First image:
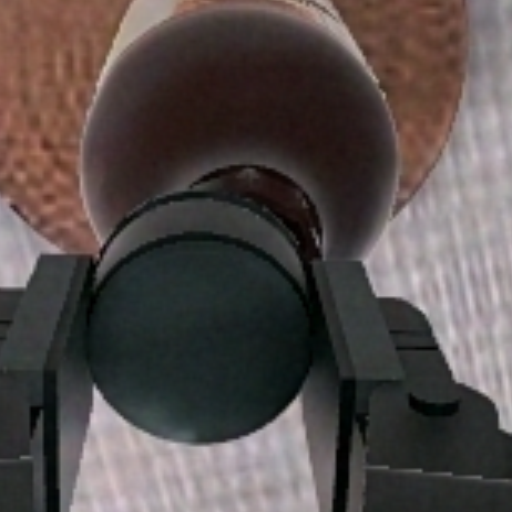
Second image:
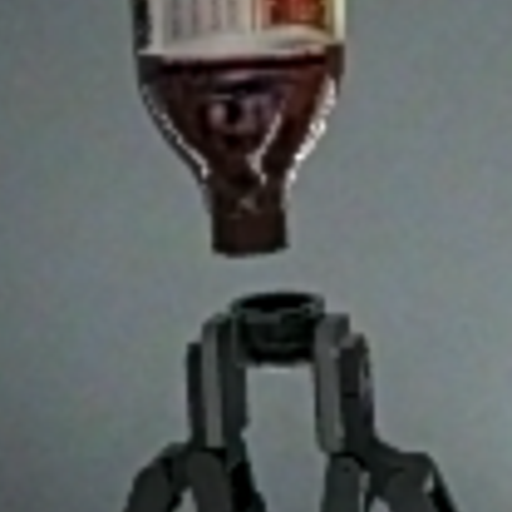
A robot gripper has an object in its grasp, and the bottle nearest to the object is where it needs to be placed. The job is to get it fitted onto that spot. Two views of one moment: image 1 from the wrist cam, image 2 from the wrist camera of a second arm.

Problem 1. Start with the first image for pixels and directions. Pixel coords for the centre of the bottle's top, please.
x=245, y=265

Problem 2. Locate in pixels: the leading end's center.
x=200, y=291

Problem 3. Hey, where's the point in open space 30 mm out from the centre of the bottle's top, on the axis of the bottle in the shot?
x=252, y=348

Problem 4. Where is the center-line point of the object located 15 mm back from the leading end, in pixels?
x=199, y=337

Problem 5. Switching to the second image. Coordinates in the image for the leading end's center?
x=276, y=302

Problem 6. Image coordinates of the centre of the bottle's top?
x=250, y=249

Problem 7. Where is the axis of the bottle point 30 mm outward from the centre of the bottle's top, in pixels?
x=256, y=346

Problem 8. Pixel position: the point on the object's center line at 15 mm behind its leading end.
x=279, y=350

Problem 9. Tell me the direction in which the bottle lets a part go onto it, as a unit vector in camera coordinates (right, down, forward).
[-0.03, -0.97, -0.25]

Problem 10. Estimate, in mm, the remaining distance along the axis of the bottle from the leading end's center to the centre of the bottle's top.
16.7 mm

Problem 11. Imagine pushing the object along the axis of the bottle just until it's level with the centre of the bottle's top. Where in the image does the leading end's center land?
x=273, y=247

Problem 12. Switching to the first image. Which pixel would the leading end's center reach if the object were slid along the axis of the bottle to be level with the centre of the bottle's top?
x=201, y=250

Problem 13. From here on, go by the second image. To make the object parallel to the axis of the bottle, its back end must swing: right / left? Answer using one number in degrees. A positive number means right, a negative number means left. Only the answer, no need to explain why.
0

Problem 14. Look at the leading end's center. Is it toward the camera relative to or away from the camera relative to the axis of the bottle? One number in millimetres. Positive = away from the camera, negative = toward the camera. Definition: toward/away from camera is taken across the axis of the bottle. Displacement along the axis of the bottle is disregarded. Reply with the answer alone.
0.1

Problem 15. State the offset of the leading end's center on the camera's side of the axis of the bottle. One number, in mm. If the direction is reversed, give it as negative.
-0.1
